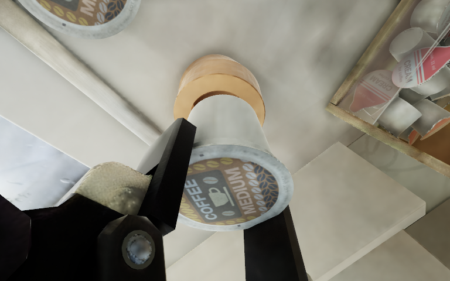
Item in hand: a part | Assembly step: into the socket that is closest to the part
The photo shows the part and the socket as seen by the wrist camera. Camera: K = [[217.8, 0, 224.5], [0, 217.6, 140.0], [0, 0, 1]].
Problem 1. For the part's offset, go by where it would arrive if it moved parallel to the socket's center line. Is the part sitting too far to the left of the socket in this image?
No
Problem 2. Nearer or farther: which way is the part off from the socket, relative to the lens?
Nearer
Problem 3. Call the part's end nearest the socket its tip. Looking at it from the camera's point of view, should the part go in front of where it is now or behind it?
behind
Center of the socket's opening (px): [219, 117]
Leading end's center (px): [222, 125]
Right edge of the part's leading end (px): [257, 125]
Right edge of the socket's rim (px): [248, 118]
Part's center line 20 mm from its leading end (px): [223, 151]
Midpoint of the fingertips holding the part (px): [223, 171]
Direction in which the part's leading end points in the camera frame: [-0.02, -0.64, 0.77]
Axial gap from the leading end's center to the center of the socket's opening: 34 mm
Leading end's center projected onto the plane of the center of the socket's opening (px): [222, 94]
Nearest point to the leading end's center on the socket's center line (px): [218, 150]
